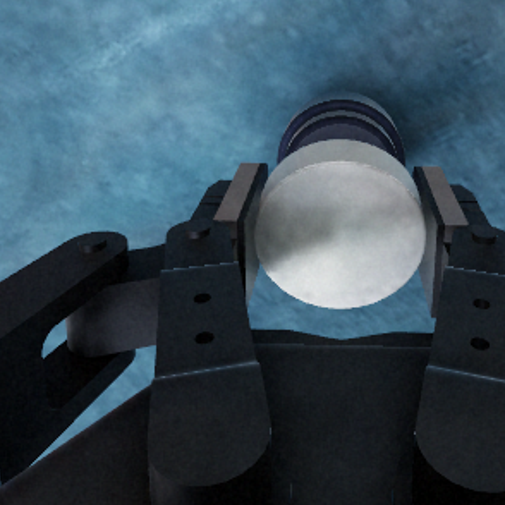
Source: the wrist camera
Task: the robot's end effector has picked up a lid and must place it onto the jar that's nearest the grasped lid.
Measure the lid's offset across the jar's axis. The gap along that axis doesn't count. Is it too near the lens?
No
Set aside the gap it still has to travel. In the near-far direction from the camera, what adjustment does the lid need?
Move it nearer the camera.
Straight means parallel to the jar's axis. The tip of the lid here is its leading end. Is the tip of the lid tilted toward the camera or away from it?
toward
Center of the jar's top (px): [341, 175]
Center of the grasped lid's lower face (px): [340, 210]
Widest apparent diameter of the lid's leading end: 160 px
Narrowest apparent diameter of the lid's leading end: 138 px
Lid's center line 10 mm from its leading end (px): [340, 233]
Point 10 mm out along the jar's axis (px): [341, 186]
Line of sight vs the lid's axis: 32 deg
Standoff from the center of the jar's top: 23 mm
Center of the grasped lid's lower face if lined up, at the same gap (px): [340, 203]
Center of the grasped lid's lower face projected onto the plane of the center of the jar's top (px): [340, 181]
